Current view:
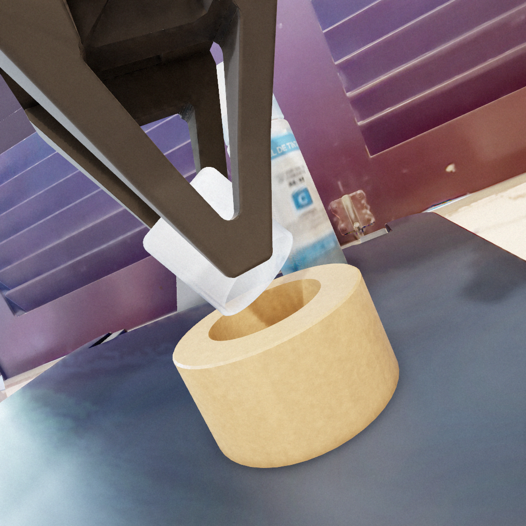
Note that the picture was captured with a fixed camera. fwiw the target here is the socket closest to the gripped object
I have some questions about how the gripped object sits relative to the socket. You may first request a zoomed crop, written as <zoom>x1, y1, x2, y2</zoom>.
<zoom>120, 180, 360, 420</zoom>
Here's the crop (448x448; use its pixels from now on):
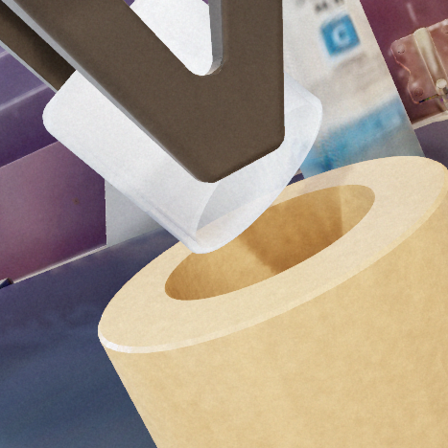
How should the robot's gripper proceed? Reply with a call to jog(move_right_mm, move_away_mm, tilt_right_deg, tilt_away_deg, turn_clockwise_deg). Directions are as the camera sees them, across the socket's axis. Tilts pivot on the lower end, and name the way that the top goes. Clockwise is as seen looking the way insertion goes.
jog(-2.5, -6.9, 24, 8, 0)
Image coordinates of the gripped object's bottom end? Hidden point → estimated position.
(254, 174)
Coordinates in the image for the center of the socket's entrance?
(268, 237)
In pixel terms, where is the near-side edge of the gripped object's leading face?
(274, 201)
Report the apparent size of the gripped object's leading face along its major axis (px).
198 px
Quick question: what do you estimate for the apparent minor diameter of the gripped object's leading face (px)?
57 px
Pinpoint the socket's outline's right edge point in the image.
(371, 188)
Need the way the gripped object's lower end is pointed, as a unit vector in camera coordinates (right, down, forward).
[0.73, 0.62, 0.28]
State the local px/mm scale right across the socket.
5.8
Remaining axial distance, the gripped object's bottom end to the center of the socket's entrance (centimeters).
1.0 cm
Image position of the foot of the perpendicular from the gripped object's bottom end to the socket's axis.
(244, 186)
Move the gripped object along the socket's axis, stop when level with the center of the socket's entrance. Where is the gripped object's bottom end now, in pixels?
(277, 221)
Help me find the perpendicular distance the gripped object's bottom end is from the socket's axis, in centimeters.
0.7 cm
